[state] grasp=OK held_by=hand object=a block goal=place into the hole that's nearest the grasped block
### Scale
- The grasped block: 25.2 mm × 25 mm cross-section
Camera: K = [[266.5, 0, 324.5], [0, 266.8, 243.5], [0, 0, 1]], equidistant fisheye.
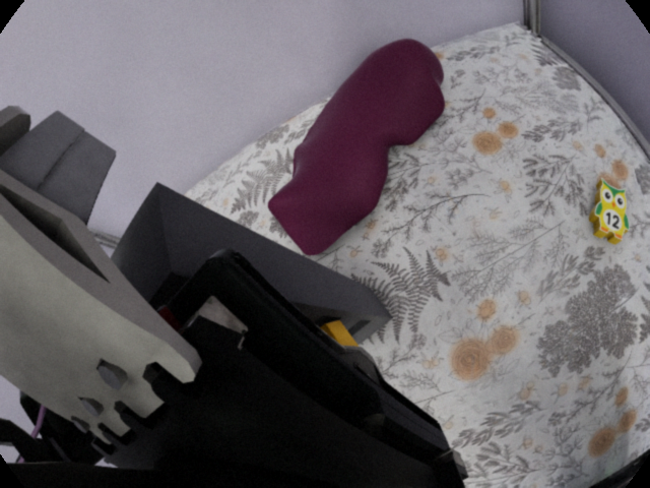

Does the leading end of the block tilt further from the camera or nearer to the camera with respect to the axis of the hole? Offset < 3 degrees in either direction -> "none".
Nearer

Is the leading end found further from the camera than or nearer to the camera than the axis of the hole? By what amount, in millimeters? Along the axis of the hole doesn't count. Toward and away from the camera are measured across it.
Unclear from this view: somewhere between 11.0 mm nearer and 1.0 mm nearer. I'd look again from closer, or from another side.

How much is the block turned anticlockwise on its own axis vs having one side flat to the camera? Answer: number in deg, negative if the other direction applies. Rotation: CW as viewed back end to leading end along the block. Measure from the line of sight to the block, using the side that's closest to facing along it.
23.0
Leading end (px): x=317, y=332
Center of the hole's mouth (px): x=316, y=330
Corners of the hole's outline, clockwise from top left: x=287, y=342, x=322, y=315, x=342, y=317, x=311, y=341
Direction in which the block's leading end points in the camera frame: [-0.57, -0.73, 0.37]
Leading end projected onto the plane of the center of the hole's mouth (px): x=314, y=327
